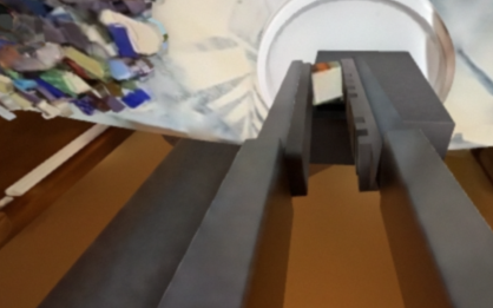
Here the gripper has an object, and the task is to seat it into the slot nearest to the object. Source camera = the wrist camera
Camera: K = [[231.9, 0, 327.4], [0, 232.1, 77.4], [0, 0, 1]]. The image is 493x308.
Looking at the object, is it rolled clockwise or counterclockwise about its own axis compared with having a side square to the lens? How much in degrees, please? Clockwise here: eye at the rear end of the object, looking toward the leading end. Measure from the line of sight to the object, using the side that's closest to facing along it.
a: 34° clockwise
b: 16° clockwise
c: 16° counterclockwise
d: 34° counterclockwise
c

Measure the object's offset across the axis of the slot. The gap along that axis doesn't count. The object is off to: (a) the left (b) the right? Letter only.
a

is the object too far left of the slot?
yes

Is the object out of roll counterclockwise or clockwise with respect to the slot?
counterclockwise

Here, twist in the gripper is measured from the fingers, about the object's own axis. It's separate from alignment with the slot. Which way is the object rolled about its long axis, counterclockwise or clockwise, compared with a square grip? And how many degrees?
15° counterclockwise

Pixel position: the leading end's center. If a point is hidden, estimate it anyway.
(327, 99)

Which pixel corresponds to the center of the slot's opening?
(332, 107)

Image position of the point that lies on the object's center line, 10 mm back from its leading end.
(327, 75)

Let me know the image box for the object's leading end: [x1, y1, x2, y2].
[311, 94, 344, 105]

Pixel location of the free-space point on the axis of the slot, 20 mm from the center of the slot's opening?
(332, 58)

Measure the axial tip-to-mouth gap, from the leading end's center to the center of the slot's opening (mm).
3.7

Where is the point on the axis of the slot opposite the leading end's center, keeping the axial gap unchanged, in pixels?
(332, 98)

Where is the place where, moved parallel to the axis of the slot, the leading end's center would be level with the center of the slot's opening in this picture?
(327, 107)
